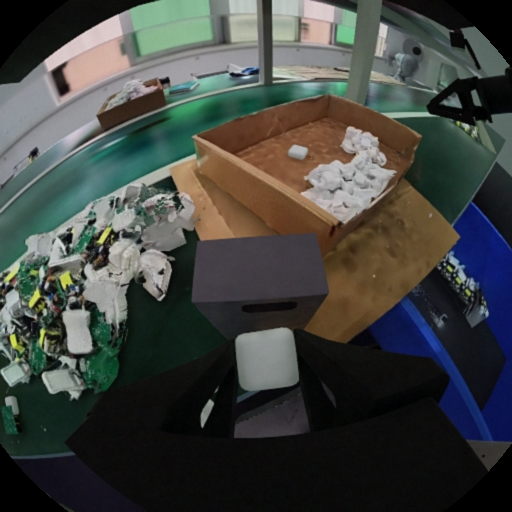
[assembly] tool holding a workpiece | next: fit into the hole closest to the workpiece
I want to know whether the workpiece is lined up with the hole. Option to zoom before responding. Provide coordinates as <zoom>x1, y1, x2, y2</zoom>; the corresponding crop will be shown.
<zoom>200, 280, 340, 420</zoom>
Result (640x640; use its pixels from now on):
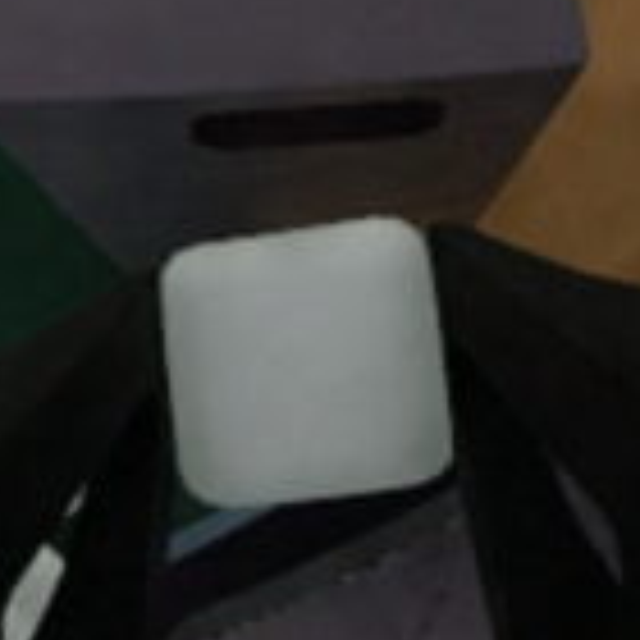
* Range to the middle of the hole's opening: 12.1 cm
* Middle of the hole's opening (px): [318, 126]
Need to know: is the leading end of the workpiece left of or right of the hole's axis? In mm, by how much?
Left, 4.2 mm
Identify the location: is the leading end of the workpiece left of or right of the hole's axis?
Left
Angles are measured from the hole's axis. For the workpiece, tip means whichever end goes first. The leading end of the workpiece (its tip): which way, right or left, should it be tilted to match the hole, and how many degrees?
Right, 4°
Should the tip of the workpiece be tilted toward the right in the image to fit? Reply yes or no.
yes
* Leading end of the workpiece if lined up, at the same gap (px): [326, 237]
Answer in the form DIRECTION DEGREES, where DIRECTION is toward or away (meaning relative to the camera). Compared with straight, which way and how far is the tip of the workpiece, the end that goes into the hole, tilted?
toward 3
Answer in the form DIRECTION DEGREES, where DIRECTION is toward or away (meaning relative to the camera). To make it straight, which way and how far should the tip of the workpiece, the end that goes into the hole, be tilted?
away 3
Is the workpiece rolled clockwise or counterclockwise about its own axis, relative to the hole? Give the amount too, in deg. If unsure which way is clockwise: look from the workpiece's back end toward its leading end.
Counterclockwise, 8°
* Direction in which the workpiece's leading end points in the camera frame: [-0.12, -0.86, 0.49]
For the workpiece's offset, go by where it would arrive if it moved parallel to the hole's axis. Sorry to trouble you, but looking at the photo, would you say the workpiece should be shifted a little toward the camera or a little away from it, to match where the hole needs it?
away
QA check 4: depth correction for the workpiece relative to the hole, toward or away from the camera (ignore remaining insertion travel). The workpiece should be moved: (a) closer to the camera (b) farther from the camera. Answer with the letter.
b
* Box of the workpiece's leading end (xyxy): [171, 209, 406, 254]
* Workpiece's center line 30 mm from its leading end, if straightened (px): [304, 498]
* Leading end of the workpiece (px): [288, 234]
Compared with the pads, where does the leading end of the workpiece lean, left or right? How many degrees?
Left, 3°
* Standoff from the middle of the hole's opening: 13.7 mm
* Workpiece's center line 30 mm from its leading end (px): [324, 495]
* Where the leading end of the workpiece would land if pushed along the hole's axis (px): [281, 121]
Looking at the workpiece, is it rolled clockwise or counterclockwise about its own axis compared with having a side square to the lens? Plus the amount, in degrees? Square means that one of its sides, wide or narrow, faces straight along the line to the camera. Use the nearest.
Counterclockwise, 8°
